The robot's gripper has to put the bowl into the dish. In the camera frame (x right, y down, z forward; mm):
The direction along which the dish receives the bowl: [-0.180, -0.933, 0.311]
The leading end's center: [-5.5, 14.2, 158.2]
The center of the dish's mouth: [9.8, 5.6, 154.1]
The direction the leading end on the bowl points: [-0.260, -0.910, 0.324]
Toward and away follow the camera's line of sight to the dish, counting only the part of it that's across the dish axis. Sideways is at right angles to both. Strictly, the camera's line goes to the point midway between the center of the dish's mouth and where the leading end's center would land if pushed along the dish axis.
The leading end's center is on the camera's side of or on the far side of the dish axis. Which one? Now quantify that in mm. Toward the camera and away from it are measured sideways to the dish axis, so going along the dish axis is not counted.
Far side, 6 mm
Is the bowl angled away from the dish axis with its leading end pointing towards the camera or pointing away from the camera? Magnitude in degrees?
Away, 1 degree
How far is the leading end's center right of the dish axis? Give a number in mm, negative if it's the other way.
-17
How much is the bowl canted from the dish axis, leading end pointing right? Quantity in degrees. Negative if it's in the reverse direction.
-5
